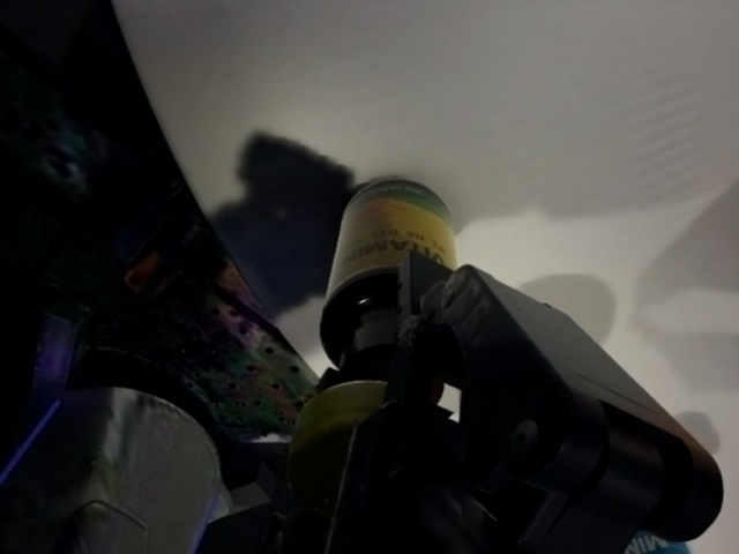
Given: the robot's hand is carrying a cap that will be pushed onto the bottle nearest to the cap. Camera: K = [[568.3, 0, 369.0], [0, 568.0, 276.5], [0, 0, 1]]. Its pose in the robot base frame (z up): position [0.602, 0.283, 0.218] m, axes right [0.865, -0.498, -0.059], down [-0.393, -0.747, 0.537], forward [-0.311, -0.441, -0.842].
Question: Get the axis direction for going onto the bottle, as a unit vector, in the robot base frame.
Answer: [0.00, 0.00, -1.00]

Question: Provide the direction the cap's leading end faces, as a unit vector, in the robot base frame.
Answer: [-0.01, 0.02, -1.00]

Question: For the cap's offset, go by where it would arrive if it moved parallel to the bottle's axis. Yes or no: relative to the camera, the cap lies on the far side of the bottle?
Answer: No

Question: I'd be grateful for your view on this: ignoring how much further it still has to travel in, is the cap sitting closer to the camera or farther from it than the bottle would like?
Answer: closer

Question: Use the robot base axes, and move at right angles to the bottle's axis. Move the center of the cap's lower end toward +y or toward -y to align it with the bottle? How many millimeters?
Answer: -y, 6.7 mm

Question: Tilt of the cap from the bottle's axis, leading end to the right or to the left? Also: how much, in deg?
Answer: Left, 1.3°

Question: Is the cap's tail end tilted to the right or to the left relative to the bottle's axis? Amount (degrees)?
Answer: Right, 1.3°
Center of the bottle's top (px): (390, 385)
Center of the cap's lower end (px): (370, 436)
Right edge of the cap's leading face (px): (446, 440)
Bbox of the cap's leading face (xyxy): [295, 380, 446, 484]
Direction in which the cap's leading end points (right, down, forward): [0.04, -0.54, 0.84]
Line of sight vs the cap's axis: 48.7°
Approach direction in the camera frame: [0.06, -0.54, 0.84]
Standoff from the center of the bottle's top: 24.8 mm
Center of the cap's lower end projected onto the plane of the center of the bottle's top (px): (375, 372)
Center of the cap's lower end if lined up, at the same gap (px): (388, 450)
